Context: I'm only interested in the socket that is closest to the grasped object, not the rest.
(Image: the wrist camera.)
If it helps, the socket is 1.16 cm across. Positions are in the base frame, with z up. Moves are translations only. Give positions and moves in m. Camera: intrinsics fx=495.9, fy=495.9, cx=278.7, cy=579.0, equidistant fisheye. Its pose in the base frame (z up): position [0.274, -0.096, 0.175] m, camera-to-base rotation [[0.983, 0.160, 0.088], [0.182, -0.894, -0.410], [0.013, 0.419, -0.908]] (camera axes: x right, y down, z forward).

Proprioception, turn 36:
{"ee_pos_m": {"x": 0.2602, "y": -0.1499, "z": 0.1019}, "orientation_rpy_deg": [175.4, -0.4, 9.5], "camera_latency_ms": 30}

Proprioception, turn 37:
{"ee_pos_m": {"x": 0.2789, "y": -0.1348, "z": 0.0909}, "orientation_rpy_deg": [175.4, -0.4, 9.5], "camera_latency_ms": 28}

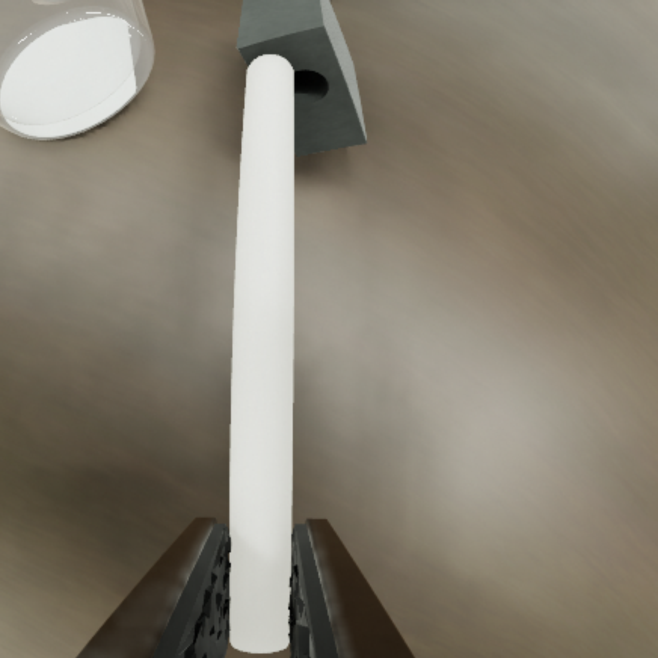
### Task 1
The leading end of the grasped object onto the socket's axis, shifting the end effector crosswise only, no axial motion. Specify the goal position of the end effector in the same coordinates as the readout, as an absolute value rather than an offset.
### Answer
{"x": 0.2880, "y": -0.1366, "z": 0.0838}

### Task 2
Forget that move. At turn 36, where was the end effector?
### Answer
{"x": 0.2602, "y": -0.1499, "z": 0.1019}
